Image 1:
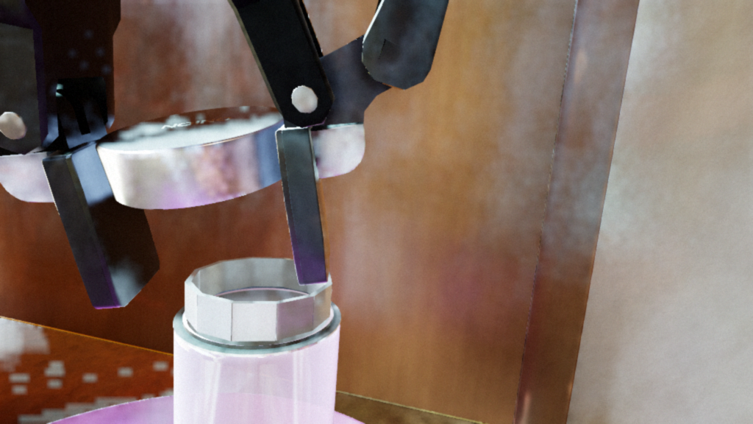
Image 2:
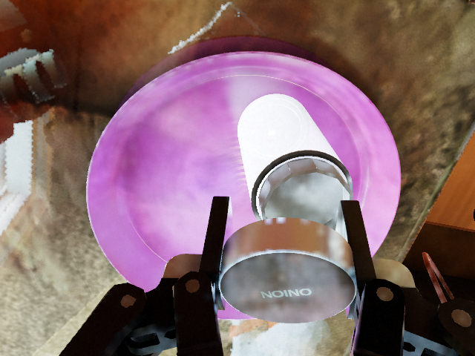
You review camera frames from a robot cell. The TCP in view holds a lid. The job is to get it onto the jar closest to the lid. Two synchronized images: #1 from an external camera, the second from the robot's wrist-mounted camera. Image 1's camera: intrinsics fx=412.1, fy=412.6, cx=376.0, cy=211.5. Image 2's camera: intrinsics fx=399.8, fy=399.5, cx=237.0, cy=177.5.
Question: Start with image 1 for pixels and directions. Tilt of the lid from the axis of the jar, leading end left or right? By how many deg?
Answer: 13° right
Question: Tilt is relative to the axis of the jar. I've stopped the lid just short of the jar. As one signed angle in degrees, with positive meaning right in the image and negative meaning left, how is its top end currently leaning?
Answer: -13°
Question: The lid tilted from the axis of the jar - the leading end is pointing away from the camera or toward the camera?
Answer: away
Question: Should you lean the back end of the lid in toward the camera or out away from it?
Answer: away
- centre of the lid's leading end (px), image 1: x=211, y=173
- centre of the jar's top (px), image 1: x=262, y=276
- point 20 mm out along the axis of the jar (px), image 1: x=264, y=202
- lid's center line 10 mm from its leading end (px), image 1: x=200, y=134
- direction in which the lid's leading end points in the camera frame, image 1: [0.08, 0.90, 0.42]
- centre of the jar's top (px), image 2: x=307, y=211
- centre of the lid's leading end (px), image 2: x=286, y=258
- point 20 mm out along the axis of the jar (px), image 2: x=320, y=242
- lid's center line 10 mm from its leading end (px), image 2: x=286, y=285
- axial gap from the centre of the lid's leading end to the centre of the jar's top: 26.7 mm
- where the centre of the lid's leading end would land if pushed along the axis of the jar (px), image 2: x=274, y=214
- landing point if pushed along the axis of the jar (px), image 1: x=210, y=274
